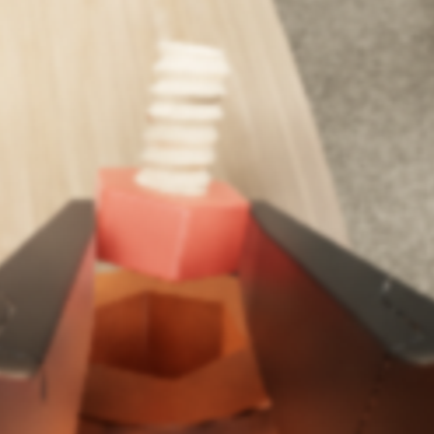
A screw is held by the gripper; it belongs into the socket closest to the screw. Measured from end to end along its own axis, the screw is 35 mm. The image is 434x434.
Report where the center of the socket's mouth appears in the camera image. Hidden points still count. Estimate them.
[157, 330]
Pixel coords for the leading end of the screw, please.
[159, 253]
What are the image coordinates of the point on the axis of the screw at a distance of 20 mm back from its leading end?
[180, 138]
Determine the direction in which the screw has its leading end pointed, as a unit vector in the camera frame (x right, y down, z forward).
[-0.14, 0.98, 0.16]
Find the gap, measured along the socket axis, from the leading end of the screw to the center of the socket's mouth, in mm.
14.8 mm
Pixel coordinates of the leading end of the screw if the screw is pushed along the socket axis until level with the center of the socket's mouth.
[159, 329]
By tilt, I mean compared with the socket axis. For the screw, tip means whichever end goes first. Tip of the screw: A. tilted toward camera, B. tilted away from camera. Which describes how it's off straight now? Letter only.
A
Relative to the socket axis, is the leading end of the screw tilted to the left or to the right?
Left
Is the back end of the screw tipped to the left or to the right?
right
